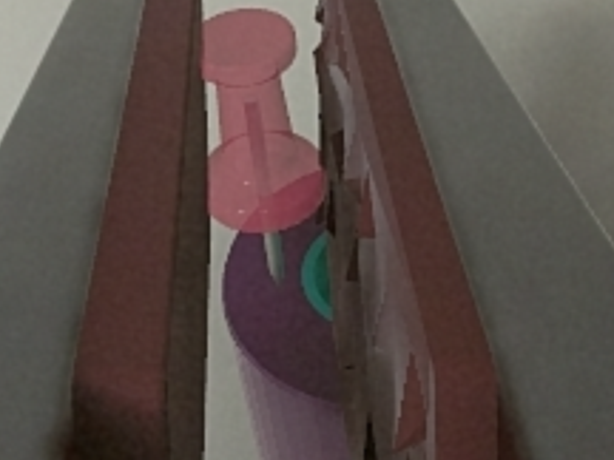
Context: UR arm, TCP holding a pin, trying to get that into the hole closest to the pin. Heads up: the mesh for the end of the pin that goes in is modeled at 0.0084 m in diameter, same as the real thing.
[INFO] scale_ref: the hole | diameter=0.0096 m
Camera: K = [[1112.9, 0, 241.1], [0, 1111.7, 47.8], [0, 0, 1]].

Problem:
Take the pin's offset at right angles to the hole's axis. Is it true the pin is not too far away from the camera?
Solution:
Yes
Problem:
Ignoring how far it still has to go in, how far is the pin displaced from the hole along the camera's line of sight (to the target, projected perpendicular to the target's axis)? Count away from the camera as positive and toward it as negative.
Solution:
-2.9 mm
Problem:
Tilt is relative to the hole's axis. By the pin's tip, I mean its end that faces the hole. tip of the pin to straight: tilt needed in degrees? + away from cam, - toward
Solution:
+5°
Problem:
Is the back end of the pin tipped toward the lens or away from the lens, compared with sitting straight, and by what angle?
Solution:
Away from the lens, 5°
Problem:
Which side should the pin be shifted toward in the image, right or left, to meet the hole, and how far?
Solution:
Right, 7.4 mm
